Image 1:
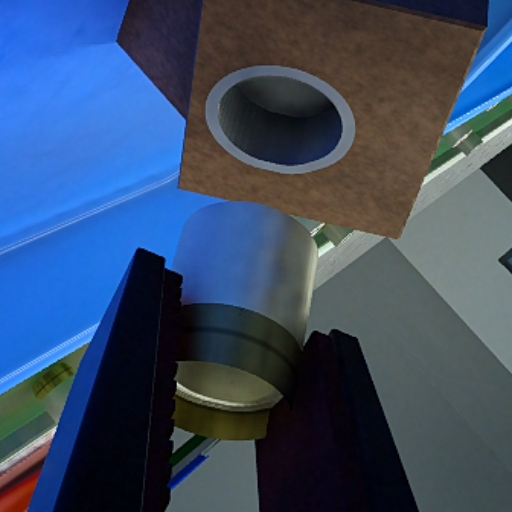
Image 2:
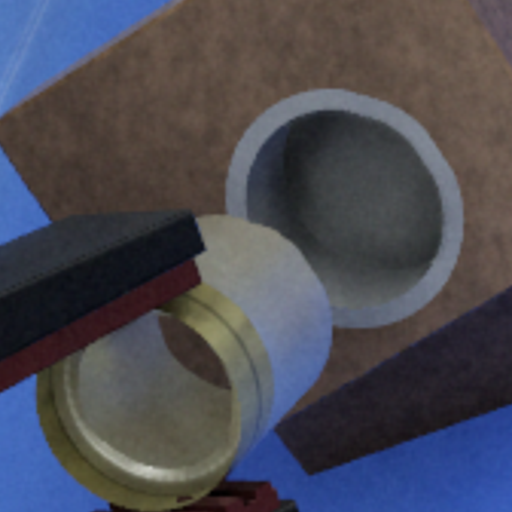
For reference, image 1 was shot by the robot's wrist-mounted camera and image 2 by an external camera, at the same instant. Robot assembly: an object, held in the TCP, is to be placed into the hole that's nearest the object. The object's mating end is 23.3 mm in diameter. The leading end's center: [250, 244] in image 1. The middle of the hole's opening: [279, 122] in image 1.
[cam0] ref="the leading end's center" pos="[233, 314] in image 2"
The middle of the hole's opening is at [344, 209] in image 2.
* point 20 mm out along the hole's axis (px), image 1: [261, 201]
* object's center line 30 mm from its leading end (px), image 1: [214, 402]
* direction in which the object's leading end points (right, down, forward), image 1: [0.16, -0.74, 0.65]
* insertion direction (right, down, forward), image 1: [0.16, -0.74, 0.65]
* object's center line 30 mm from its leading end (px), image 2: [137, 408]
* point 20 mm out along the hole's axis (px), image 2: [288, 265]
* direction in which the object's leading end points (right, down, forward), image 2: [0.28, -0.36, 0.89]
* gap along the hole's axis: 32 mm
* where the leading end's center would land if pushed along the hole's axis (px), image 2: [324, 222]
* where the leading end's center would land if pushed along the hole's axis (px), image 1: [281, 111]

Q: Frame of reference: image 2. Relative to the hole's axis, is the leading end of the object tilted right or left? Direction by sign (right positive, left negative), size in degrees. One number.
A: 0

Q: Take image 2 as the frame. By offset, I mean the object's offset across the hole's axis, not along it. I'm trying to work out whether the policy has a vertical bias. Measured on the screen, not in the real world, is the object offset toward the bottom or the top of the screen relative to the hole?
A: Bottom

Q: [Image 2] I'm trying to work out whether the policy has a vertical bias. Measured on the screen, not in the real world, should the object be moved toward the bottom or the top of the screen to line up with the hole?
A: Top
